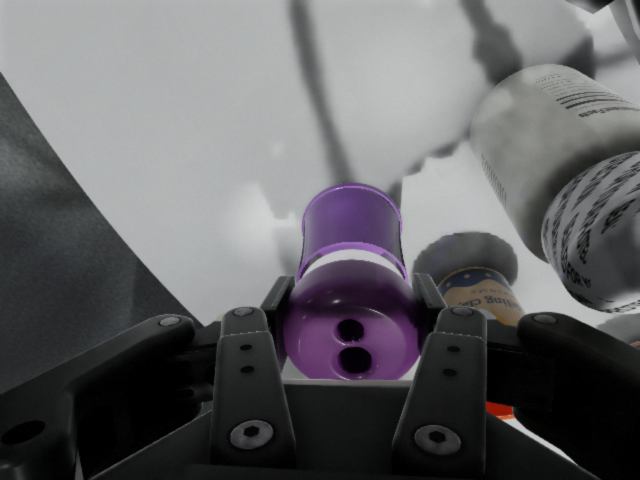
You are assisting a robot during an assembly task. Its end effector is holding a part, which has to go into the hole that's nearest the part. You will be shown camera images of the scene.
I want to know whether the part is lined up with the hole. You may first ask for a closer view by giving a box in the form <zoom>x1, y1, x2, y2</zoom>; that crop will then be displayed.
<zoom>280, 200, 470, 390</zoom>
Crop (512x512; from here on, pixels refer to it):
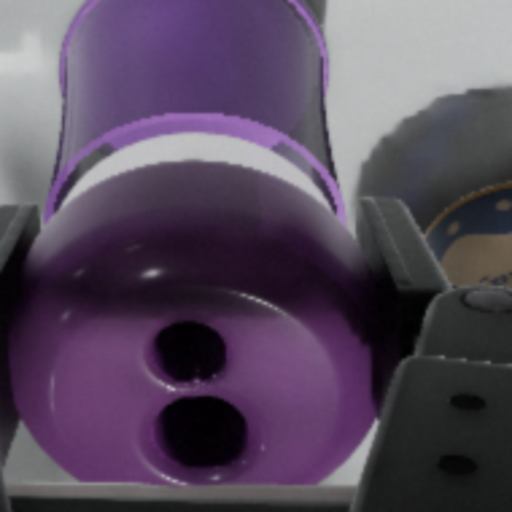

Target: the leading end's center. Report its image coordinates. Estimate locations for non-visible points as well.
(195, 260)

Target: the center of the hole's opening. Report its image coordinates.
(193, 233)

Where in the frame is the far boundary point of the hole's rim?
(194, 332)

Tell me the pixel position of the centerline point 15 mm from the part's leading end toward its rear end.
(194, 329)

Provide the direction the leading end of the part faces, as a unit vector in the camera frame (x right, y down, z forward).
[0.07, -0.46, 0.89]

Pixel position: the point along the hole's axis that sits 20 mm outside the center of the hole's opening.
(194, 338)

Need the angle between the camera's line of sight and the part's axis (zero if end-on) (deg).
35

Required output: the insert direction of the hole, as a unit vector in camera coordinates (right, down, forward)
[0.06, -0.59, 0.81]

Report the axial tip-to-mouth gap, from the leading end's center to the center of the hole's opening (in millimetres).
8.2

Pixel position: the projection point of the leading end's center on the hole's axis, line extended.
(194, 273)

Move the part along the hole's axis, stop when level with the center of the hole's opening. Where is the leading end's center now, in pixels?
(194, 220)

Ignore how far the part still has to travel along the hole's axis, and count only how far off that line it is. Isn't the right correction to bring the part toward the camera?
No

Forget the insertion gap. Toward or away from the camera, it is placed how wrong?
Too much toward the camera

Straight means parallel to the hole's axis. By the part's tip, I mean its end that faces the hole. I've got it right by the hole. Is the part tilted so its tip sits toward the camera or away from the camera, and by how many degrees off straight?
Tip away from the camera, 9°

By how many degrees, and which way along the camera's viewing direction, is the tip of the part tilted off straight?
9° away from the camera

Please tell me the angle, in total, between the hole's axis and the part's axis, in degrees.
9
